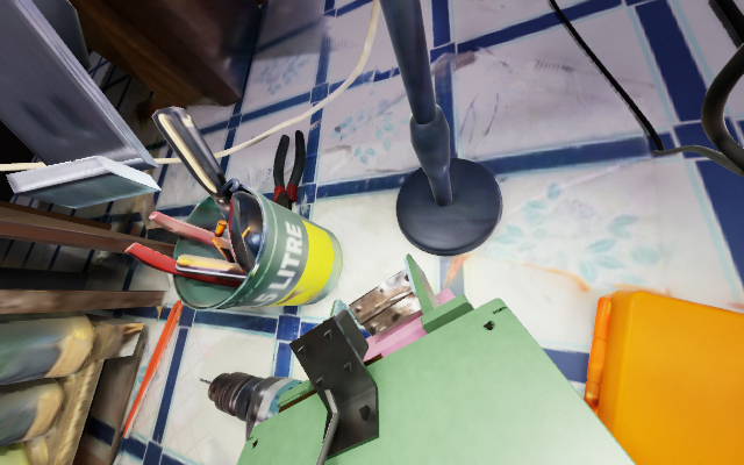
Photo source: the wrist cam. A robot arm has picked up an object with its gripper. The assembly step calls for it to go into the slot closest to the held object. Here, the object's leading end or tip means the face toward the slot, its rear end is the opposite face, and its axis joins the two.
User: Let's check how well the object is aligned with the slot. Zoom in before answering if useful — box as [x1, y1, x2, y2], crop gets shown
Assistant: [340, 230, 480, 370]
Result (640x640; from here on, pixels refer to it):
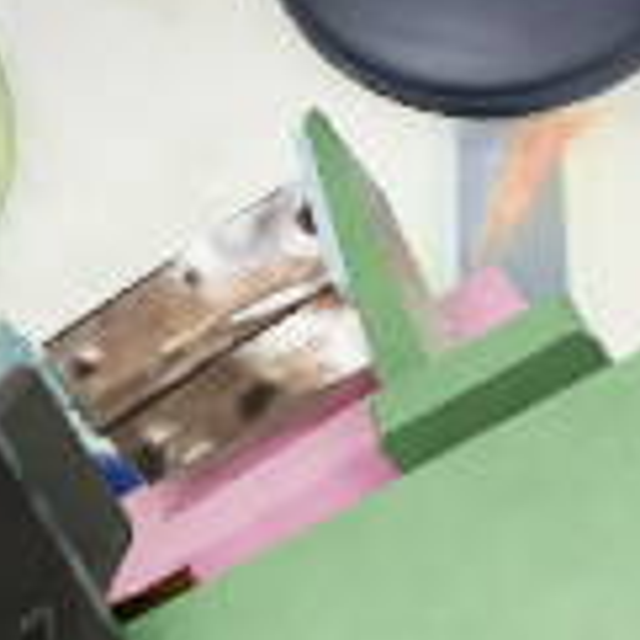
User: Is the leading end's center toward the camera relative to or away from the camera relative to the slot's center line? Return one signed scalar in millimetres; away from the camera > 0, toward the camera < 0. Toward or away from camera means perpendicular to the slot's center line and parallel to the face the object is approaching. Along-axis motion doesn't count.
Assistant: -7.7
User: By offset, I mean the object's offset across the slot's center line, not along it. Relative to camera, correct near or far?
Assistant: Far
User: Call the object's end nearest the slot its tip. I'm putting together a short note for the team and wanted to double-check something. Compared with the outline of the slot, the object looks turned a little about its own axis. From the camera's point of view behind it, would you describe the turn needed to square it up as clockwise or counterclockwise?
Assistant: Counterclockwise
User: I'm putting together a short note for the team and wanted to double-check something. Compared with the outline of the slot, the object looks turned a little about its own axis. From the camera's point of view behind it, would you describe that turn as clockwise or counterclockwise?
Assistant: Clockwise
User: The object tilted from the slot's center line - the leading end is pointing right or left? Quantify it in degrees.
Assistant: left, 1 deg
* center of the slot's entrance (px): (305,427)
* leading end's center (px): (289,408)
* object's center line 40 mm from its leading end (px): (175,251)
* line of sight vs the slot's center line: 61 deg
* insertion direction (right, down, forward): [0.59, 0.80, 0.12]
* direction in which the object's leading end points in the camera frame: [0.58, 0.81, 0.09]
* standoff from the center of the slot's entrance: 9.5 mm
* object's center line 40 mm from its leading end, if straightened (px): (172,255)
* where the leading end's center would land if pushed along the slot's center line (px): (316,444)
